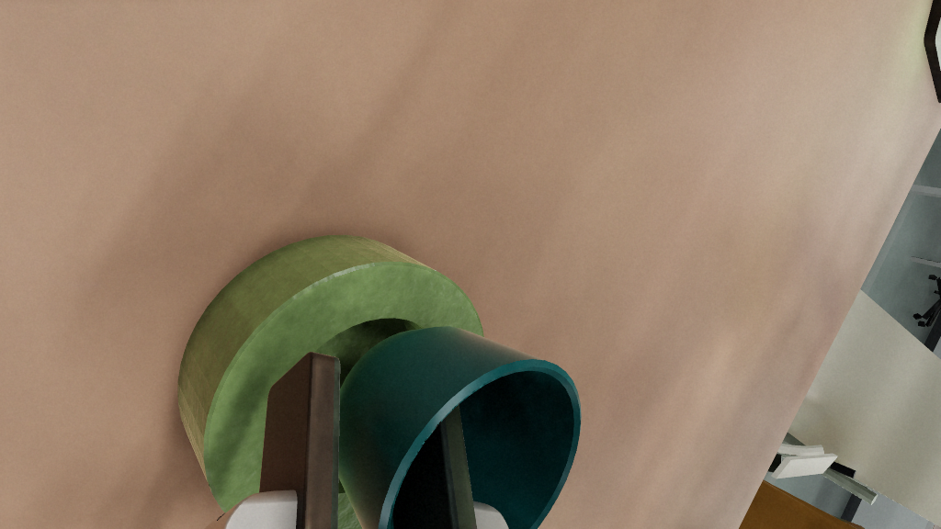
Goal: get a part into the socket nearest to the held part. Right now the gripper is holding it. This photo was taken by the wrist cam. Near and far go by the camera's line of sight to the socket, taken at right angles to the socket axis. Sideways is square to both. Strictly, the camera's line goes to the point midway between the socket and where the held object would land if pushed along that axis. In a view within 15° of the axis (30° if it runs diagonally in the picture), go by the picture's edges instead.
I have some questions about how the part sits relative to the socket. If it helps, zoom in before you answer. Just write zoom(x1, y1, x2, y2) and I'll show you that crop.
zoom(180, 149, 560, 529)
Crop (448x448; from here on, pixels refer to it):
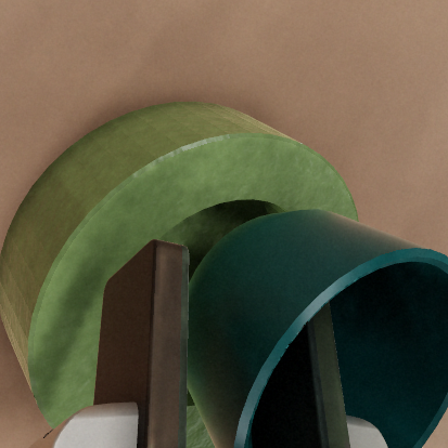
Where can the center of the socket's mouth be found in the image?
(224, 304)
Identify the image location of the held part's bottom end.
(260, 291)
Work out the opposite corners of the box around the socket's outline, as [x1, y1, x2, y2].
[111, 199, 315, 406]
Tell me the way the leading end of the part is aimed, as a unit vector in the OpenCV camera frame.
[-0.62, -0.29, 0.73]
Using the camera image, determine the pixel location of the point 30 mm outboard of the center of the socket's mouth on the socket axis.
(285, 368)
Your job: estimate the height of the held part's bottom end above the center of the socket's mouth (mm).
7.3 mm
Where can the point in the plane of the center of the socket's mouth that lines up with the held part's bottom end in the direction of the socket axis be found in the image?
(246, 278)
